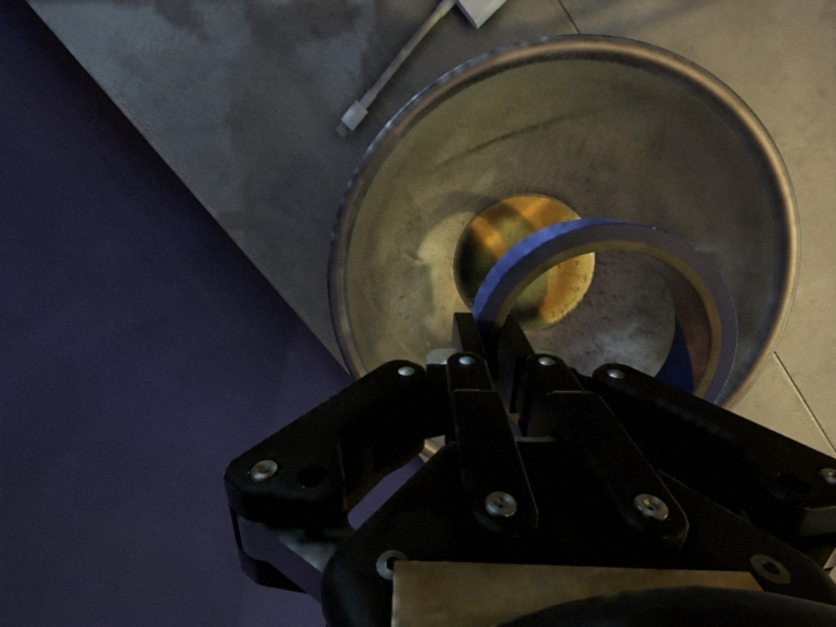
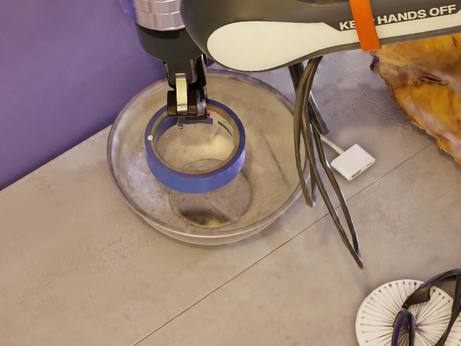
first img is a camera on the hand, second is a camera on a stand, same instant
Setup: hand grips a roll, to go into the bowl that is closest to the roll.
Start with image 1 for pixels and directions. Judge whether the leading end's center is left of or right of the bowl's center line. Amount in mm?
right, 10 mm
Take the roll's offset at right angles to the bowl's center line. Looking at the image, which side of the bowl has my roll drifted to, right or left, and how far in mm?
Right, 10 mm
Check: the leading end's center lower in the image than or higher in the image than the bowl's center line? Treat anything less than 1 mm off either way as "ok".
lower
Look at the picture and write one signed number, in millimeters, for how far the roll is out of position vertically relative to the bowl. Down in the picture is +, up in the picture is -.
+14 mm
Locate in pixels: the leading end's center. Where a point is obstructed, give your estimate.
(581, 333)
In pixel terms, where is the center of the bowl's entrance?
(554, 295)
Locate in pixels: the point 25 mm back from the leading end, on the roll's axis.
(602, 355)
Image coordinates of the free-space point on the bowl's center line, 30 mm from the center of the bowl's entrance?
(575, 315)
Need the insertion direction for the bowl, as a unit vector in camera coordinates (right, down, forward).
[0.06, -0.28, 0.96]
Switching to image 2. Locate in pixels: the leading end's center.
(195, 152)
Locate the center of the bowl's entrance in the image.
(209, 149)
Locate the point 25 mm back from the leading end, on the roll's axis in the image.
(195, 136)
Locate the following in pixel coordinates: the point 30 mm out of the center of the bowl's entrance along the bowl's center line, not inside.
(210, 130)
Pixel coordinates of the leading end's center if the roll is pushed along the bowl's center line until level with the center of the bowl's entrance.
(195, 157)
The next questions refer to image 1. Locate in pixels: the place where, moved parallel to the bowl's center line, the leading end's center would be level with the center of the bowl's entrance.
(575, 326)
